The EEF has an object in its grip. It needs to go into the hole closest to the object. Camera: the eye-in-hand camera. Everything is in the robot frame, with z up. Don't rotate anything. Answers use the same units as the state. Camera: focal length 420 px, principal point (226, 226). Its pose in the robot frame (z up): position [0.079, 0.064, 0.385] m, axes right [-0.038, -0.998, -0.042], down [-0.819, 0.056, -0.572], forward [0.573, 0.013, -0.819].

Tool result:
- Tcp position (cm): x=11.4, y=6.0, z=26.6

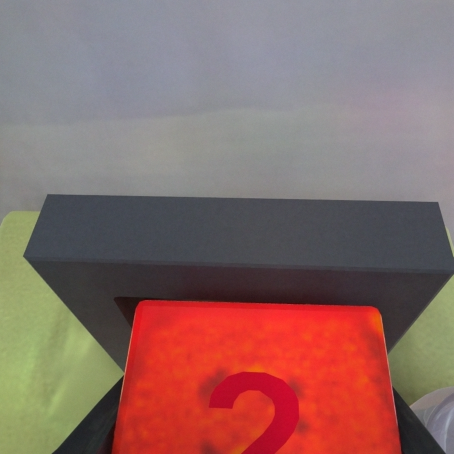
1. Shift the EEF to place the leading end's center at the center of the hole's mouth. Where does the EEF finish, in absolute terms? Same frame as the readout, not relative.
x=12.3, y=7.2, z=24.4
